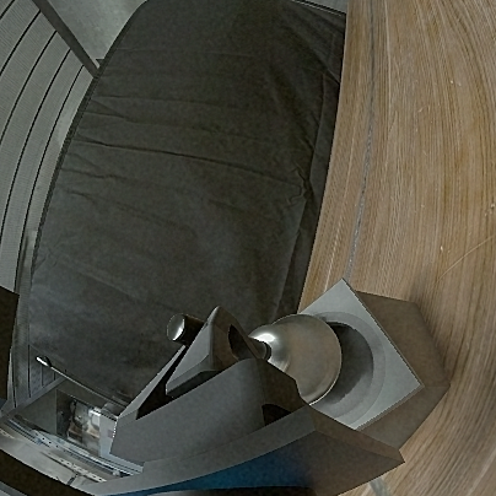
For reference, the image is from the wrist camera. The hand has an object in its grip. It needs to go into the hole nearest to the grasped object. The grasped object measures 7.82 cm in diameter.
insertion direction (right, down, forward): [0.62, 0.49, 0.61]
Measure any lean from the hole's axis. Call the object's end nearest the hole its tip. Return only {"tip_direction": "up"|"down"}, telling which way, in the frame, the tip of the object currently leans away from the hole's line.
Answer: {"tip_direction": "up"}
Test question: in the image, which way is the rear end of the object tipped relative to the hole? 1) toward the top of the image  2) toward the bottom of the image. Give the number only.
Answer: 2
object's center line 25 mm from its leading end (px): [280, 357]
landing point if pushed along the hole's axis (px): [298, 361]
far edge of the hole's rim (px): [283, 357]
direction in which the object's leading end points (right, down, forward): [0.57, 0.45, 0.69]
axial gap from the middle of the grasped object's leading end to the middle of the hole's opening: 0.6 cm
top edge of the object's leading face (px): [309, 315]
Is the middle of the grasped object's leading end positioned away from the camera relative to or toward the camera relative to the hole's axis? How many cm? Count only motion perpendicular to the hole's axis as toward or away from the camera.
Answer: 2.4 cm away
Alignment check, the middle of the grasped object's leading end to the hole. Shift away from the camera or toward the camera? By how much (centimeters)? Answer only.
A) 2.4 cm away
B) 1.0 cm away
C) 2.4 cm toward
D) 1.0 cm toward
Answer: C
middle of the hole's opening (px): [324, 370]
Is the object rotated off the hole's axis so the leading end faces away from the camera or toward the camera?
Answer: away
